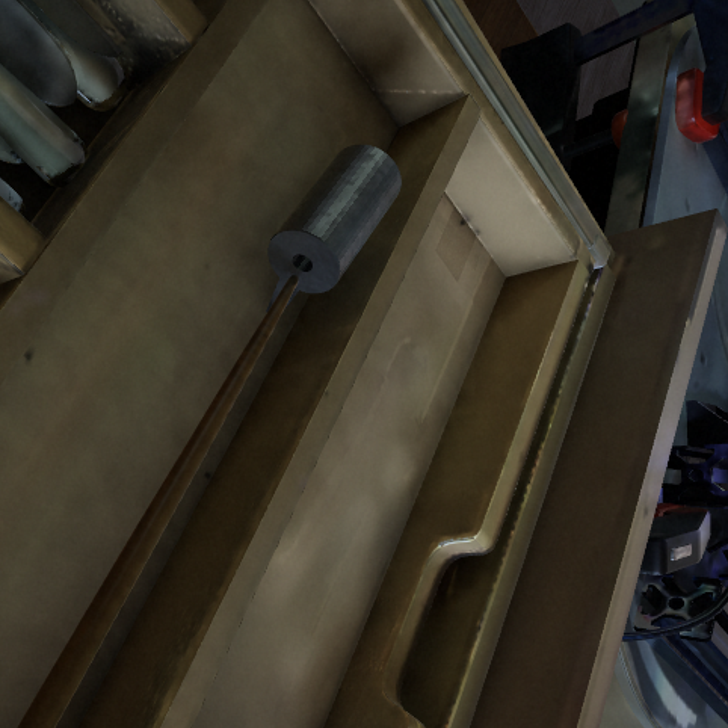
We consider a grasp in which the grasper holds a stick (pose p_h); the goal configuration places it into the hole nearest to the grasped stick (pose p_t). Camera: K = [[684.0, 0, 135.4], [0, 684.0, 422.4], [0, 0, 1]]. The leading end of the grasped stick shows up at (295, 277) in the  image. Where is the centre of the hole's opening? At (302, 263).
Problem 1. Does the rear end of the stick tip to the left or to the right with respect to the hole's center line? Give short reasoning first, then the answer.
Leading end at (295, 277)
50 mm back along its center line: (230, 390)
If it were straight, that would be at (216, 384)
The difference has a component of 14.9 px to the right
At about 3.35 px/mm, that's 14.9 / 3.35 = 4.4 mm
Its rear end leans asin(4.4 / 50) = 5° that way, so its leading end points to the left
=> right
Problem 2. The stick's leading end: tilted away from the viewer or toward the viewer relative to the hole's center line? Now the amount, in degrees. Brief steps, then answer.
If it were straight, the stick would be seen about 50° from end-on
It's seen about 48° from end-on
Its rear end leans 50 - 48 = 2° toward the viewer, so its leading end points away from the viewer
=> 2° away
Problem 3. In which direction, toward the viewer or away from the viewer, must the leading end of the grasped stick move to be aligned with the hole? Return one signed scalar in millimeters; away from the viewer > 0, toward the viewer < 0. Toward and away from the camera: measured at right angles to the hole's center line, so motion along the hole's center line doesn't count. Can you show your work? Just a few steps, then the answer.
Leading end at (295, 277), hole at (302, 263)
Gap along the axis ≈ 3.3 mm
Pushed straight in, it lands at (299, 270)
Its miss has a component of 7.8 px away from the viewer
Scale that way ≈ 2.11 px/mm
Offset = 7.8 / 2.11 = 3.7 mm
=> -3.7
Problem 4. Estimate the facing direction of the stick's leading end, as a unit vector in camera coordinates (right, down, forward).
[0.48, -0.77, 0.42]
